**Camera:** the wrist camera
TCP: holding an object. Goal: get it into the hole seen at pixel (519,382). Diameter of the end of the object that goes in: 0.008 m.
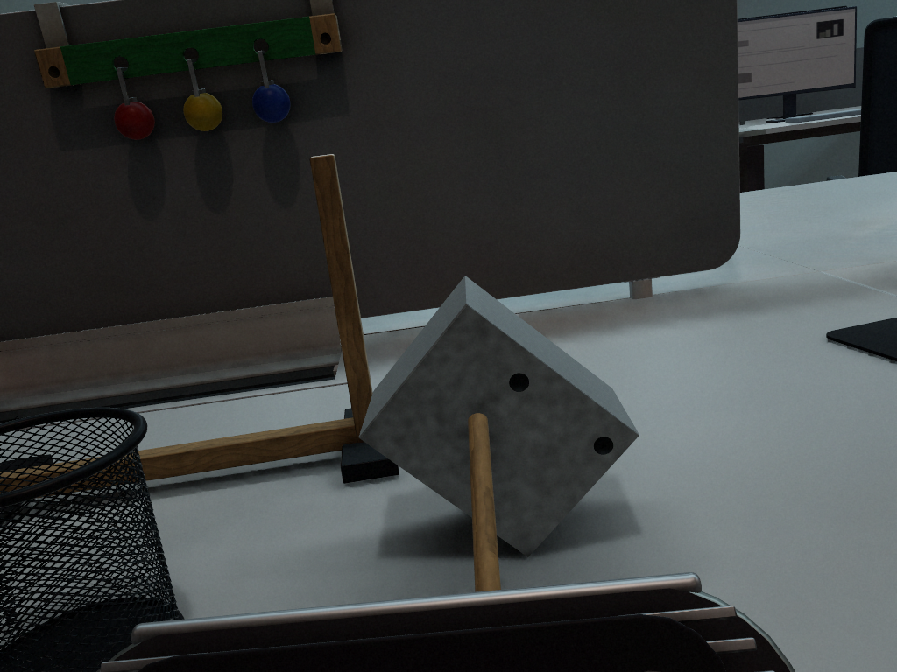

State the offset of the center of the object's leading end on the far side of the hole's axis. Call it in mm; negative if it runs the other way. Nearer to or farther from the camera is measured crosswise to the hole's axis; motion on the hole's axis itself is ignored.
2
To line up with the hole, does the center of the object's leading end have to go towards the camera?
yes
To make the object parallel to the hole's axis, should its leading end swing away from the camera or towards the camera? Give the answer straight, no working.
away
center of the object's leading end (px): (477, 419)
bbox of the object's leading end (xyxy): [467, 411, 487, 426]
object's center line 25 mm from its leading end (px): (480, 461)
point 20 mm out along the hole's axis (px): (522, 398)
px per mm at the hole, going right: 2.3
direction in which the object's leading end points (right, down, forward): [-0.01, -0.54, 0.84]
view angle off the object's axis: 39°
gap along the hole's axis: 30 mm
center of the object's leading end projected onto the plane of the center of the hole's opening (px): (476, 393)
